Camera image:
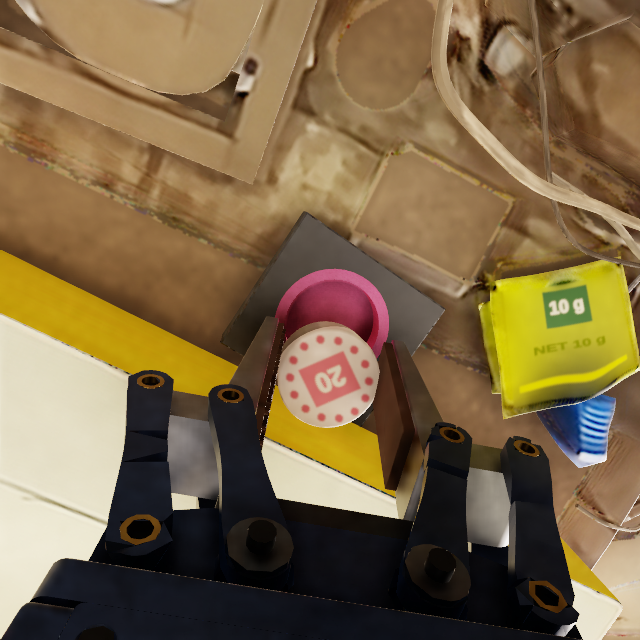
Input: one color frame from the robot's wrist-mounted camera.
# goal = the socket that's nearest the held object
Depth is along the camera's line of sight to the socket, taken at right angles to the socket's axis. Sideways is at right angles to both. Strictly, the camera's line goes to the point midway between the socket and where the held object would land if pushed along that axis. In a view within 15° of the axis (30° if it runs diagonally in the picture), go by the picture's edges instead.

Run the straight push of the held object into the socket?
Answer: No. Swing the held object's back end 3.3° further from the camera, pivoting on its leading end. Move the held object 9.6 mm to the right and 10.1 mm nearer to the camera. Then guide it straight in.
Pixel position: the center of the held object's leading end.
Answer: (324,367)
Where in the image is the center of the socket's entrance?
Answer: (332,326)
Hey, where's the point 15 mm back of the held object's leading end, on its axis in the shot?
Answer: (329,378)
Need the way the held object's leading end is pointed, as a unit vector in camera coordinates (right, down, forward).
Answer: [-0.11, -0.16, 0.98]
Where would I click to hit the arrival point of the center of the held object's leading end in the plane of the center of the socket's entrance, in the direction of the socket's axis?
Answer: (321,360)
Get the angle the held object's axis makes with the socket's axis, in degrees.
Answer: 3.5°
